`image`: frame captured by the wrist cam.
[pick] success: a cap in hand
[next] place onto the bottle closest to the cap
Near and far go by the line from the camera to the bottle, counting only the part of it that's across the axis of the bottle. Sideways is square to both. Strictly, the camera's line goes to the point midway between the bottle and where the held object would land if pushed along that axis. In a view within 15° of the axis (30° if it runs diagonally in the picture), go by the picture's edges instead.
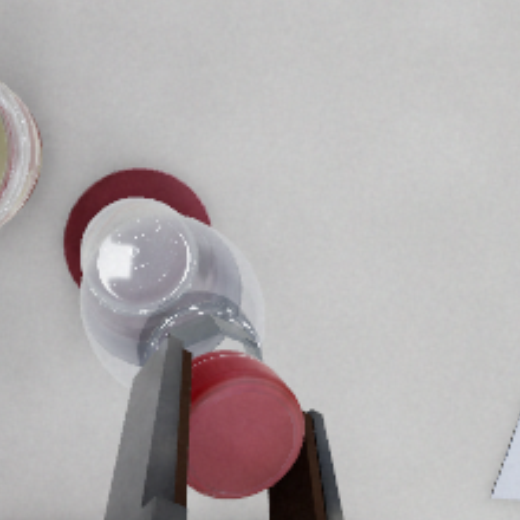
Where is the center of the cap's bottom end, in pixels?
[220, 411]
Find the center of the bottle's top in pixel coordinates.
[216, 381]
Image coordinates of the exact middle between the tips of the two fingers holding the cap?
[231, 399]
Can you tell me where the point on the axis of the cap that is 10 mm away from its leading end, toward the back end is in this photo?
[231, 428]
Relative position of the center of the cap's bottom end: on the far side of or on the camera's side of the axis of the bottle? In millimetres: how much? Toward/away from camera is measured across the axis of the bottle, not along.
6.0 mm to the far side
